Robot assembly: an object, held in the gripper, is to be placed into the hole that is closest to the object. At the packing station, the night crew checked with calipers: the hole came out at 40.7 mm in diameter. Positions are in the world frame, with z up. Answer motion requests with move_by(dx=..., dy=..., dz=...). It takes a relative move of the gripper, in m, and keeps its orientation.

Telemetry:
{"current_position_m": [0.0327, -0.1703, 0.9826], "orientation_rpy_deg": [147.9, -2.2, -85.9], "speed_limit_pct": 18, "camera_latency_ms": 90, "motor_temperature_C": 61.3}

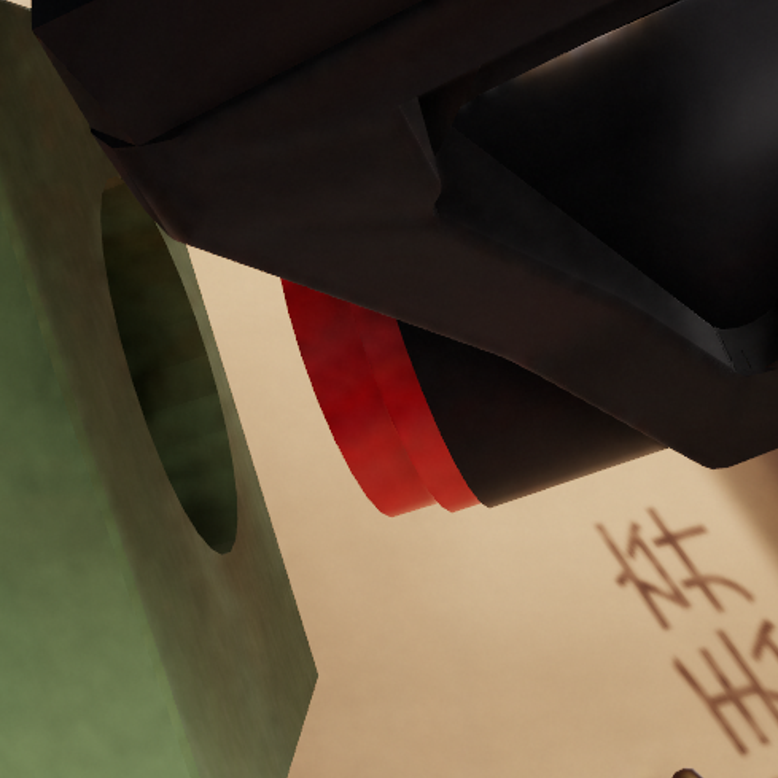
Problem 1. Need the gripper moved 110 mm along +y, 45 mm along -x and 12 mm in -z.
move_by(dx=-0.0450, dy=0.1100, dz=-0.0120)

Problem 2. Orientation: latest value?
[147.9, -2.2, -85.9]
